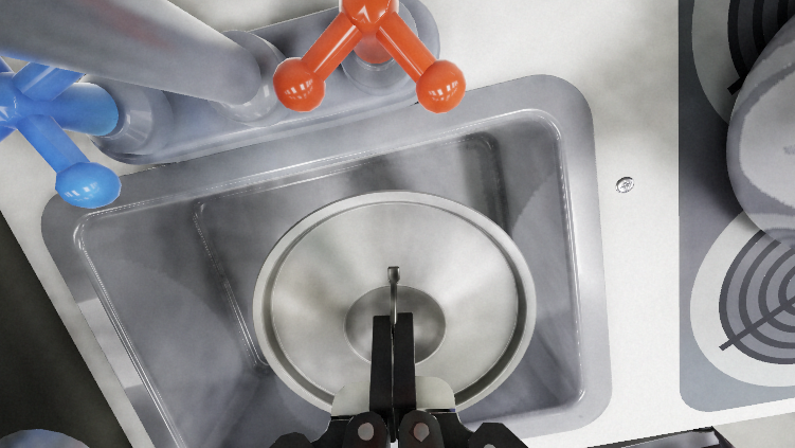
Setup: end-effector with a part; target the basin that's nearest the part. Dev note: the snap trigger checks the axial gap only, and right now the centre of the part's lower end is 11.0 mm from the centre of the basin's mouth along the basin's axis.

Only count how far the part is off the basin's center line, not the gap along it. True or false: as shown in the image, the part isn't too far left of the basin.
True

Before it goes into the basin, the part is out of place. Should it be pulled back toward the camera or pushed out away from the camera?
Pushed out

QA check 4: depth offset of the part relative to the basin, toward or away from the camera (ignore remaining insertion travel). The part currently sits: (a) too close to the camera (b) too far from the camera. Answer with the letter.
a

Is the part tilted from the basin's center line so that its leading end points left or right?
Left

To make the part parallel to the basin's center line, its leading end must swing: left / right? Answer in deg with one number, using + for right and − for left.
+2

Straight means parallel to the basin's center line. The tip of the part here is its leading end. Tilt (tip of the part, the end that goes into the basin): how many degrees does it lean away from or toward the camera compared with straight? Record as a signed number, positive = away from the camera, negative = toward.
-6°

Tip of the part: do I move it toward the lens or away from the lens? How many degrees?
Away from the lens, 6°
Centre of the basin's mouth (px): (346, 321)
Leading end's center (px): (395, 314)
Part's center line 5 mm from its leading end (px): (395, 321)
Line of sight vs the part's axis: 38 degrees
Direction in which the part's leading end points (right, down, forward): [-0.02, -0.35, 0.94]
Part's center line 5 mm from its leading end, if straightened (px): (395, 320)
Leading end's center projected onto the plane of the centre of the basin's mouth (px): (395, 302)
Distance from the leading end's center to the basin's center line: 27.2 mm
